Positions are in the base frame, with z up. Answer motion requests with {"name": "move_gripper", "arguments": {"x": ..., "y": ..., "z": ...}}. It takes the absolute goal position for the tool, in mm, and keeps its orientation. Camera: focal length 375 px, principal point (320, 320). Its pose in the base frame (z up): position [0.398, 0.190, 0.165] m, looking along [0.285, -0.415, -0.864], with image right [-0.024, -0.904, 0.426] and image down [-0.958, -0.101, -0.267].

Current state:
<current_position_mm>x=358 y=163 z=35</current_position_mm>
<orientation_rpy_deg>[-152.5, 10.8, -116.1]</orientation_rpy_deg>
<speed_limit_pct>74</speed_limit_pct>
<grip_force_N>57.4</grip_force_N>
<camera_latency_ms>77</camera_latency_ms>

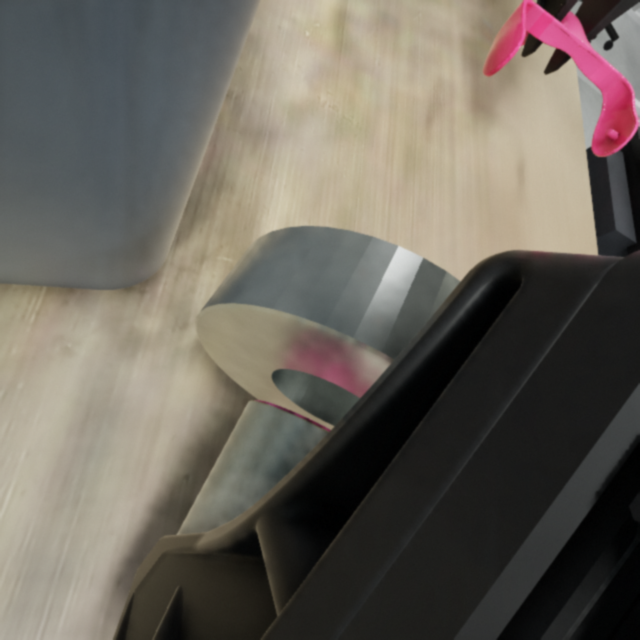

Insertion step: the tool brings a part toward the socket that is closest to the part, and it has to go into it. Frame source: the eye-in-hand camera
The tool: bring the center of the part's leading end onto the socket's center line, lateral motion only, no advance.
{"name": "move_gripper", "arguments": {"x": 357, "y": 161, "z": 38}}
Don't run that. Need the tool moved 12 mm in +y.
{"name": "move_gripper", "arguments": {"x": 358, "y": 175, "z": 35}}
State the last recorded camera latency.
77 ms
